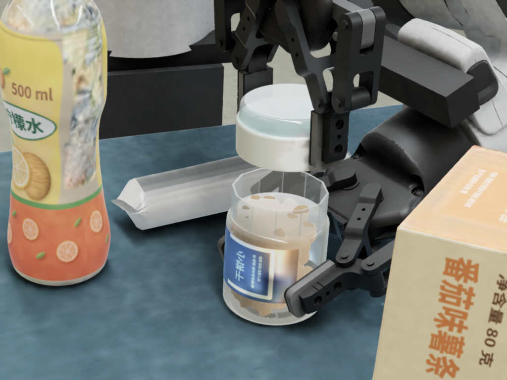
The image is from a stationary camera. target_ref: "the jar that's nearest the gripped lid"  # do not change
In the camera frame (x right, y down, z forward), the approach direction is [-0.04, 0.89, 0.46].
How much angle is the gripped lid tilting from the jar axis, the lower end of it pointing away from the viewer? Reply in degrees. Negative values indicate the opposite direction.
-1
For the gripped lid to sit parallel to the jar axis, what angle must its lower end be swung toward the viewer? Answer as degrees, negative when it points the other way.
-1
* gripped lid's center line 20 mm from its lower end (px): [291, 119]
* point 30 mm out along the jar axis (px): [282, 145]
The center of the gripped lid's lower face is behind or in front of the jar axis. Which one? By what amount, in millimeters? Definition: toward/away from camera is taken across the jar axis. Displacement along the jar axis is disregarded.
4.0 mm behind
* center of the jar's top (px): [280, 188]
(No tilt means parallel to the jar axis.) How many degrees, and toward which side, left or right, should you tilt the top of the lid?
2 degrees, right
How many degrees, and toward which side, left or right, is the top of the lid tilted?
2 degrees, left
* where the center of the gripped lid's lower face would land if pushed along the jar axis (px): [287, 185]
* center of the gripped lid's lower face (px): [290, 149]
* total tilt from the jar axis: 2°
